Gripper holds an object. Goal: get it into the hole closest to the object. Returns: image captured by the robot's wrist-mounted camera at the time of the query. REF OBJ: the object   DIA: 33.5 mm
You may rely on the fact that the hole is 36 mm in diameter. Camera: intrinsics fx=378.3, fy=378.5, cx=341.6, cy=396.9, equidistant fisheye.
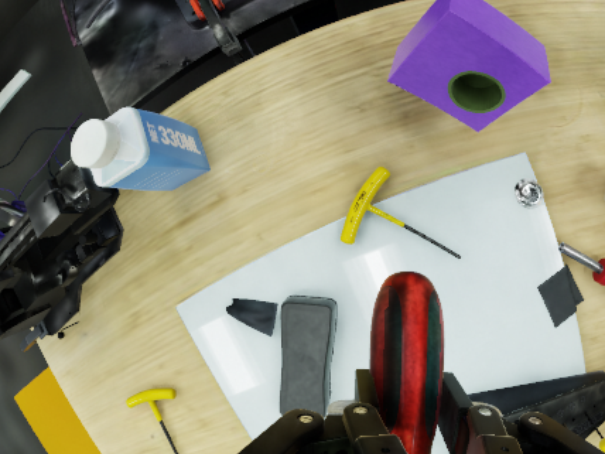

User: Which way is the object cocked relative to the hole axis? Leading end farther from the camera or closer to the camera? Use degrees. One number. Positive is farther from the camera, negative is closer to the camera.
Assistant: +1
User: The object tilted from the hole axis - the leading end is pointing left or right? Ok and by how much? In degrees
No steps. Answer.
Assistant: 10° left
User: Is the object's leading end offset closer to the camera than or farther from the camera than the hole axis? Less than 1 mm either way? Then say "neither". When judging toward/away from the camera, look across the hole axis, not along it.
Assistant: Closer
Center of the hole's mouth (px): (476, 92)
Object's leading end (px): (407, 275)
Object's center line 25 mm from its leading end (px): (407, 325)
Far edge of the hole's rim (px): (473, 110)
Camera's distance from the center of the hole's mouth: 30.1 cm
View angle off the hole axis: 38°
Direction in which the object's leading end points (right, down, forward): [0.05, -0.99, 0.09]
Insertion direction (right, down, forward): [0.22, -0.97, 0.05]
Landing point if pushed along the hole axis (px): (443, 68)
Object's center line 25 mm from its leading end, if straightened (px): (398, 325)
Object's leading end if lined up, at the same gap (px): (453, 298)
